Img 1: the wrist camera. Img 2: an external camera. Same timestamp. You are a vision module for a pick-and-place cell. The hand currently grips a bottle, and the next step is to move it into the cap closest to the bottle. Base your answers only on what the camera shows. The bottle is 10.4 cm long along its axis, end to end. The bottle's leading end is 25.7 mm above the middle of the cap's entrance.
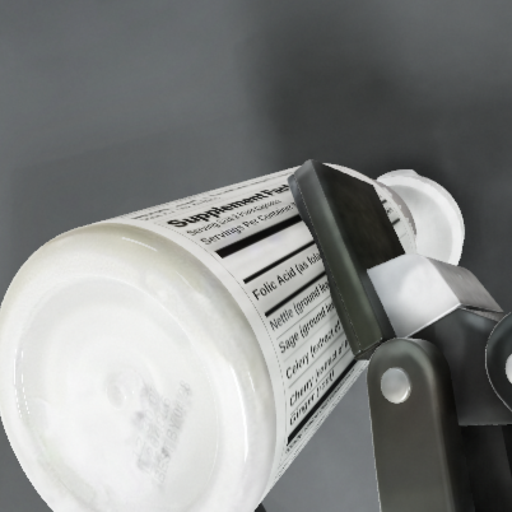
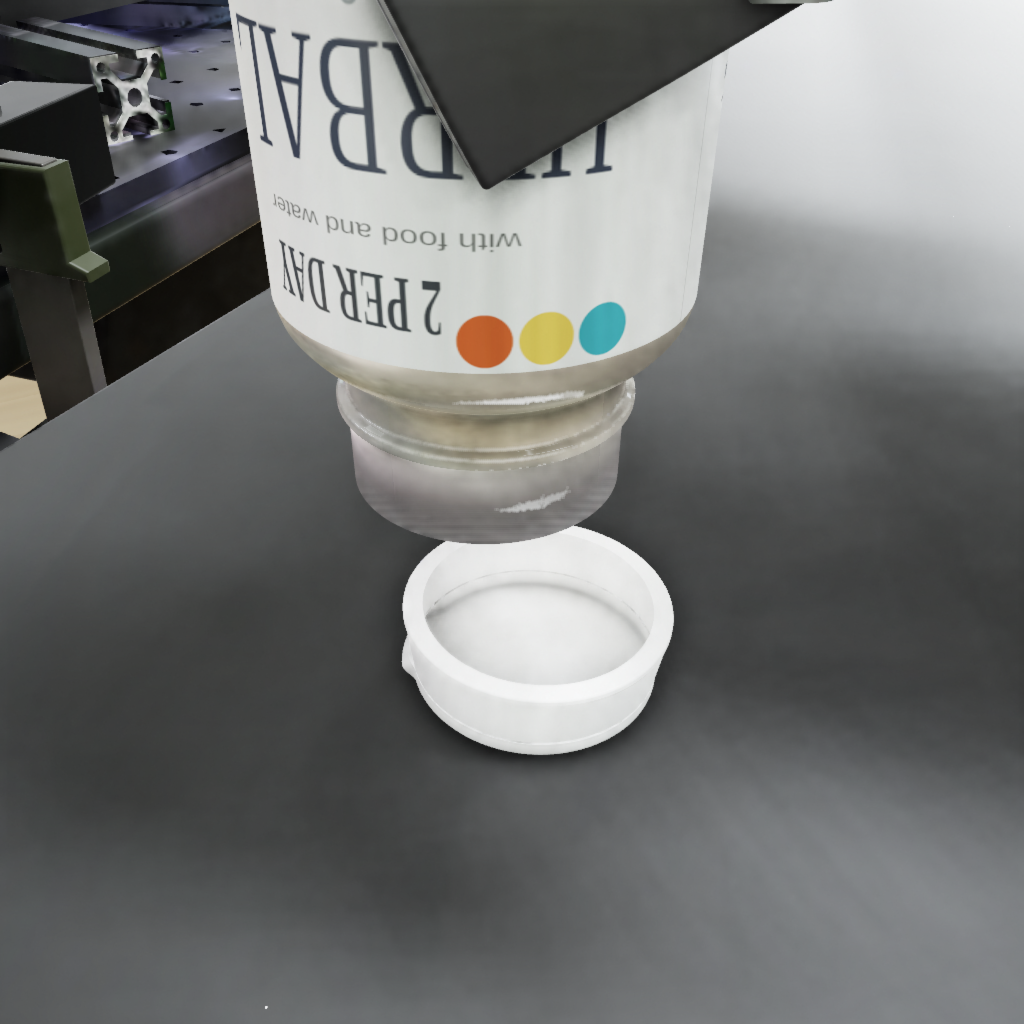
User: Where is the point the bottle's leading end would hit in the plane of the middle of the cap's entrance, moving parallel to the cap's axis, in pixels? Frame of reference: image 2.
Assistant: (482, 606)
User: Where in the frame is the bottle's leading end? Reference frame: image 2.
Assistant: (486, 463)
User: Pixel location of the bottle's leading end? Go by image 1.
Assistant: (360, 235)
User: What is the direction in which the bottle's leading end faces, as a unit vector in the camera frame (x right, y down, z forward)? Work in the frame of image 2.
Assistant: [-0.01, 0.81, 0.59]
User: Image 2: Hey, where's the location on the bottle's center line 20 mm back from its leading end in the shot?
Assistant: (485, 327)
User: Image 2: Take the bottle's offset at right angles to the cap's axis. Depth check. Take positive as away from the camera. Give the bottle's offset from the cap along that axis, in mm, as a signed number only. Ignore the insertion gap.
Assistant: -2.1
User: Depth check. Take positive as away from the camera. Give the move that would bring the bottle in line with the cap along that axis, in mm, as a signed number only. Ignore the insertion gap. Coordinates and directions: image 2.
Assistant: +2.1
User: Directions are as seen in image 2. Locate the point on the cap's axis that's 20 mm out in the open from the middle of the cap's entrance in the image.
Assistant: (546, 493)
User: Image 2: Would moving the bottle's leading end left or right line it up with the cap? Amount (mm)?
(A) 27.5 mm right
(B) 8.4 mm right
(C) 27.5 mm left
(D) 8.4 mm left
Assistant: B
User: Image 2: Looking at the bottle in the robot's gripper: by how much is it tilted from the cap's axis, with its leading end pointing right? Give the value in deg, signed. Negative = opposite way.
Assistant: 2
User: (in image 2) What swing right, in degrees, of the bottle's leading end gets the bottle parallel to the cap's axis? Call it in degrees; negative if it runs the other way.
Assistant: -2
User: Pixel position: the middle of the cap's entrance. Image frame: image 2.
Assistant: (538, 600)
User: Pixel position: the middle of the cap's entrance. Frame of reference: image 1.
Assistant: (400, 236)
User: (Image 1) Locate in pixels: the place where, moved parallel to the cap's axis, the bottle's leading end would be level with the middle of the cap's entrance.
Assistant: (384, 215)
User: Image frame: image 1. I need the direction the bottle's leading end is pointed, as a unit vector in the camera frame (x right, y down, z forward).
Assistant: [0.39, -0.09, 0.92]
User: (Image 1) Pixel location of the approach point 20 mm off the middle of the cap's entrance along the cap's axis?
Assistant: (383, 253)
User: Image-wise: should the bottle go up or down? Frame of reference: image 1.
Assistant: Down
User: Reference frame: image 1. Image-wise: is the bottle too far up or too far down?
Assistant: Too far up
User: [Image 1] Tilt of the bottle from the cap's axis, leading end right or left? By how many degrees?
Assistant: 1° right
